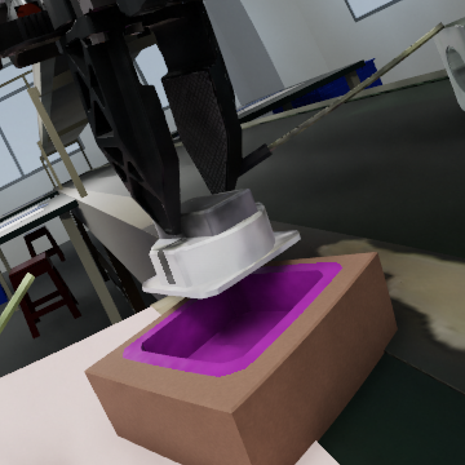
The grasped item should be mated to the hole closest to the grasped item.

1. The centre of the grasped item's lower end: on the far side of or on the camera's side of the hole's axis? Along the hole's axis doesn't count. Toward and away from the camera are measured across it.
far side

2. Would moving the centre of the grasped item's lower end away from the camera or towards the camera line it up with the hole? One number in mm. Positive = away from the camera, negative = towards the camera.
-28.5

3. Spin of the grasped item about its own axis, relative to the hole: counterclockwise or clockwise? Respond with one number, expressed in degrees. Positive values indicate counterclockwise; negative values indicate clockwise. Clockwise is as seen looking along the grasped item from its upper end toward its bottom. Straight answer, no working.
-6

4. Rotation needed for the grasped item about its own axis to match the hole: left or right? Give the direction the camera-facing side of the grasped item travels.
right

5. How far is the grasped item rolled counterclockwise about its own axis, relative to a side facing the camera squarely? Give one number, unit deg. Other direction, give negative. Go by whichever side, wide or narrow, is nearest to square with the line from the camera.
+35

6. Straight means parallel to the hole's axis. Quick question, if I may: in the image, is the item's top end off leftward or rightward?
It is off 3° rightward.

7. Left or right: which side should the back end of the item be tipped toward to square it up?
Left
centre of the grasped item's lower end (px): x=222, y=267
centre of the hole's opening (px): x=231, y=311
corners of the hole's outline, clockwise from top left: x=132, y=349, x=228, y=275, x=330, y=269, x=233, y=366
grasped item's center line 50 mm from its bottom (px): x=174, y=142
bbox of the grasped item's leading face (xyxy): [138, 237, 309, 304]
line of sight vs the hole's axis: 68°
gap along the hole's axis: 6.3 mm
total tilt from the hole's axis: 3°
